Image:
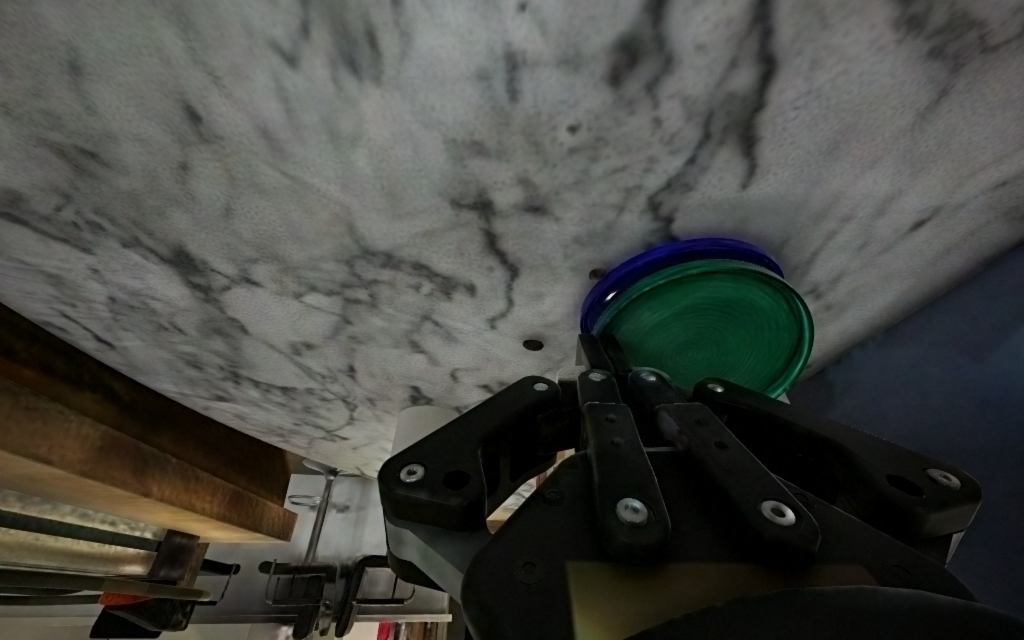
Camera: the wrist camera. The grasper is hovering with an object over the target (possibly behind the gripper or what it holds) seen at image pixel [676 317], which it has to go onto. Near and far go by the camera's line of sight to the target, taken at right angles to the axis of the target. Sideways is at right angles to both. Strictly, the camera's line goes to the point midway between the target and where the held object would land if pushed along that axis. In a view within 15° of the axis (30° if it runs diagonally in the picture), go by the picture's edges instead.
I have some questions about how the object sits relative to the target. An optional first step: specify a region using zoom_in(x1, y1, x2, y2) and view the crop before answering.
zoom_in(500, 120, 840, 460)
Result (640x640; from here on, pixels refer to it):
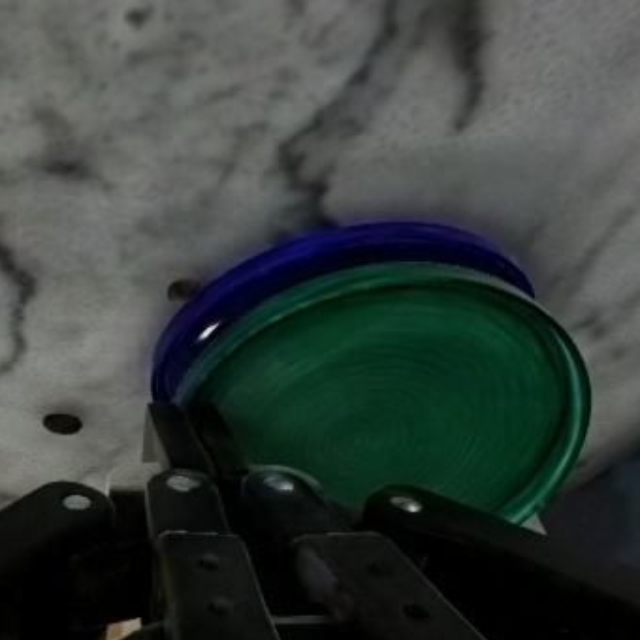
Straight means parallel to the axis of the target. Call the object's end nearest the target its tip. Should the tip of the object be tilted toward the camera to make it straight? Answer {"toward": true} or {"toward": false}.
{"toward": true}
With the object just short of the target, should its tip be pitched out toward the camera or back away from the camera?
Out toward the camera
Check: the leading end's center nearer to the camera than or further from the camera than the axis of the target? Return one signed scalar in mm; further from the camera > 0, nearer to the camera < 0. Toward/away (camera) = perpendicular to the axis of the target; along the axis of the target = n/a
-1.2
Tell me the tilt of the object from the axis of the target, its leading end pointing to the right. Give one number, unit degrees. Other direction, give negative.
-3
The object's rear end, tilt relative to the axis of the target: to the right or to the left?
right
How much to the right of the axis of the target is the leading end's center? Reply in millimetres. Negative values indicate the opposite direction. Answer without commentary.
0.6
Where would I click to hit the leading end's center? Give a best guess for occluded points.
(355, 435)
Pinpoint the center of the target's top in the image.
(332, 372)
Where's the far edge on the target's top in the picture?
(358, 454)
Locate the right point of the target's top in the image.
(541, 315)
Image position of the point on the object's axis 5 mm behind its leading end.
(361, 449)
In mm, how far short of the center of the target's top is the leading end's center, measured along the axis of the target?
19.1 mm
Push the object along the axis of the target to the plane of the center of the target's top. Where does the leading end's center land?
(334, 369)
